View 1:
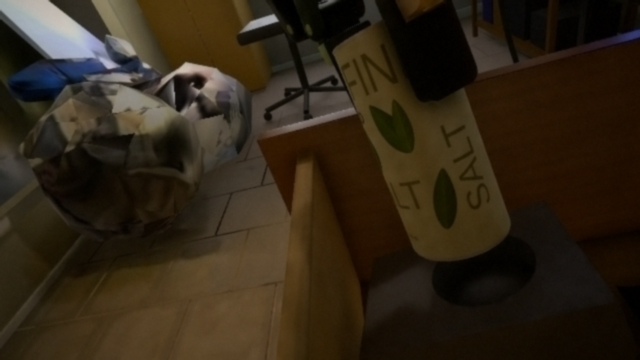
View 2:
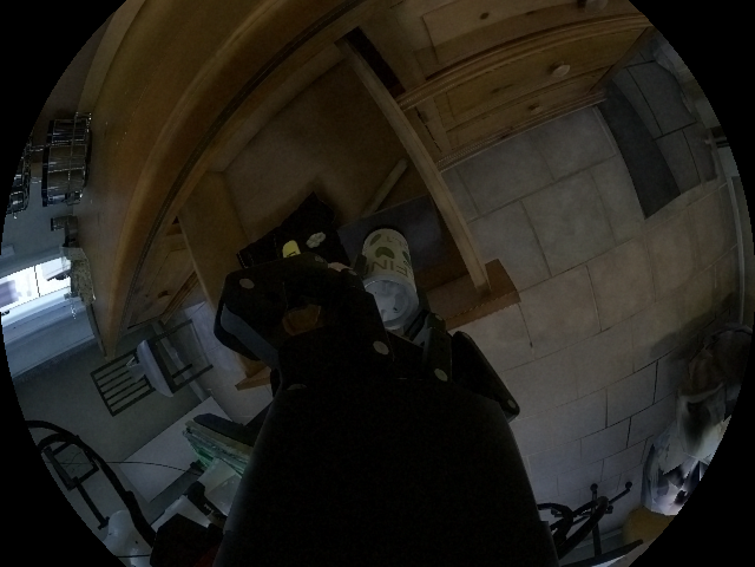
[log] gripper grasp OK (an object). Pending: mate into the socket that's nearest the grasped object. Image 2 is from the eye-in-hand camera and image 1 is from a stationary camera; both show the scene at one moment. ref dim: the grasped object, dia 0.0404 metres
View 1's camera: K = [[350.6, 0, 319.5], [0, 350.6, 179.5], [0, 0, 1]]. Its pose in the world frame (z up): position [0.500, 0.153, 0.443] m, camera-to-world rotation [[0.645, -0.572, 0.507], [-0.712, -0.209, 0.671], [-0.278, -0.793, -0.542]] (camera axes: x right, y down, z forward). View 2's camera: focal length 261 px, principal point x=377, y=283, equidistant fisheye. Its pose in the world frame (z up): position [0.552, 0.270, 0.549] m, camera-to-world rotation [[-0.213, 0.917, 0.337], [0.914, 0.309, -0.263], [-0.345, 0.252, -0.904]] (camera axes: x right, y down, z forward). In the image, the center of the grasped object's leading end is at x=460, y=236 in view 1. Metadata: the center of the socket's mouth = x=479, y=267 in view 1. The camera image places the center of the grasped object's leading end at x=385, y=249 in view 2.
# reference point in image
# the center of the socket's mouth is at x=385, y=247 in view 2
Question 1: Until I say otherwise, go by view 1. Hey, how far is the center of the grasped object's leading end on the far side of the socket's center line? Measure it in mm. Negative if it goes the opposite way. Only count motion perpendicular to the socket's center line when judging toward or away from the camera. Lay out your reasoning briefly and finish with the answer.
View 1: leading end at x=460, y=236, socket at x=479, y=267
View 2: leading end at x=385, y=249, socket at x=385, y=247
Let g be the gap along the axis, d the offset away from view 1's camera, and s the offset to the right in view 1
s ≈ -1.1 mm
In view 1 it looks 14.2 mm out along the axis: 0.78 g + 0.62 d = 14.2
In view 2 it looks 1.6 mm out along the axis: 0.22 g + 0.92 d + 0.31 s = 1.6
Solving: g = 20.4 mm, d = -2.8 mm
=> -2.8
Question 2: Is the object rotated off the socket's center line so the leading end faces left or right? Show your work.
Leading end at x=460, y=236
50 mm back along its center line: x=419, y=128
If it were straight, that would be at x=407, y=137
The difference has a component of 14.9 px right
At about 2.64 px/mm, that's 14.9 / 2.64 = 5.6 mm
Its rear end leans asin(5.6 / 50) = 6° that way, so its leading end points left
=> Left
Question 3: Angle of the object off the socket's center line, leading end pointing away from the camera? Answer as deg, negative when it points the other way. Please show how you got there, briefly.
If it were straight, the object would be seen about 57° from end-on
It's seen about 63° from end-on
Its rear end leans 63 - 57 = 6° farther from the camera, so its leading end points closer to the camera
=> -6
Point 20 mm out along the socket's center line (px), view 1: x=461, y=232
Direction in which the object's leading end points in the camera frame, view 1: [0.41, 0.89, 0.19]
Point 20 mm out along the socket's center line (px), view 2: x=386, y=252
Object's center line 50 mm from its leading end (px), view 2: x=385, y=273
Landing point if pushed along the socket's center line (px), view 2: x=384, y=244
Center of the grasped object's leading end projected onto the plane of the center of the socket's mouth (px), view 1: x=479, y=271
